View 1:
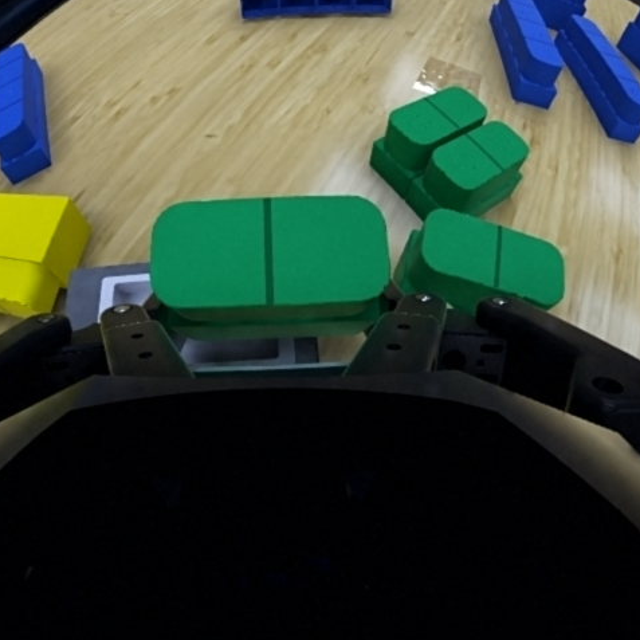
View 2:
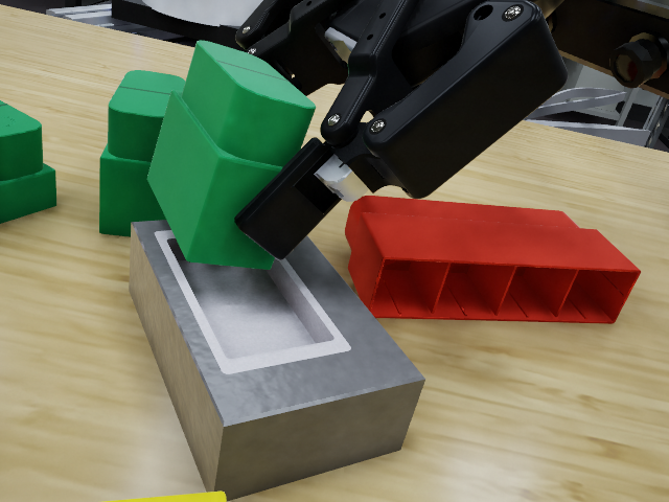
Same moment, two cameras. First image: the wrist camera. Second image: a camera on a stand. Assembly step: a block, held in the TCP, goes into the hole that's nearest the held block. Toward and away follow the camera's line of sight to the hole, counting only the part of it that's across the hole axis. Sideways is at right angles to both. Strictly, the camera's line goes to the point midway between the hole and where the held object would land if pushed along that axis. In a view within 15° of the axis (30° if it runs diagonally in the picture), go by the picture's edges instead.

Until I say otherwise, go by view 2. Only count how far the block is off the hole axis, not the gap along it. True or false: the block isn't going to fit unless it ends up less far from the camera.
True
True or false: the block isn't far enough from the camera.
False
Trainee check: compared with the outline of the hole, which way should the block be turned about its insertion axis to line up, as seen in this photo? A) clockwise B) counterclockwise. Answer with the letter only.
B
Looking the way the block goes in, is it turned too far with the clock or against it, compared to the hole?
With it
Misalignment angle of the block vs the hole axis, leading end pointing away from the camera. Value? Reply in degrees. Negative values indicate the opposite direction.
-5
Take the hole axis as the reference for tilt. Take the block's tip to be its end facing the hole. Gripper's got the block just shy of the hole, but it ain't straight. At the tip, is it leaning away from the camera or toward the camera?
Toward
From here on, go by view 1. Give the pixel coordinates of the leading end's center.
(274, 297)
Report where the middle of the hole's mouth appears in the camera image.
(189, 318)
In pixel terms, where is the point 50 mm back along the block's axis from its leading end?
(269, 258)
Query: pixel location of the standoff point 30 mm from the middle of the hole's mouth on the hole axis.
(169, 286)
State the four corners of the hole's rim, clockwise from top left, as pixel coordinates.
(114, 283), (273, 270), (279, 358), (107, 366)
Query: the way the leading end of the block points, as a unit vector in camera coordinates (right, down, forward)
[0.00, 0.22, 0.98]
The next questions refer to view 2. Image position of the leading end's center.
(205, 221)
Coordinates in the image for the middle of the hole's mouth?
(244, 285)
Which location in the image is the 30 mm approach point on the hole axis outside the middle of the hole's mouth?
(256, 209)
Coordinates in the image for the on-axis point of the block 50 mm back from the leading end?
(246, 95)
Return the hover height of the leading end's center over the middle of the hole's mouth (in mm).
6.4 mm
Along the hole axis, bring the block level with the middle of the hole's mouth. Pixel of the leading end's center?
(203, 236)
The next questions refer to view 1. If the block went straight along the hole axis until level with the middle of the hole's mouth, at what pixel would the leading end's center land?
(275, 303)
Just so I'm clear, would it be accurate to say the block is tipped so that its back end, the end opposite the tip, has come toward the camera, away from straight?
Yes
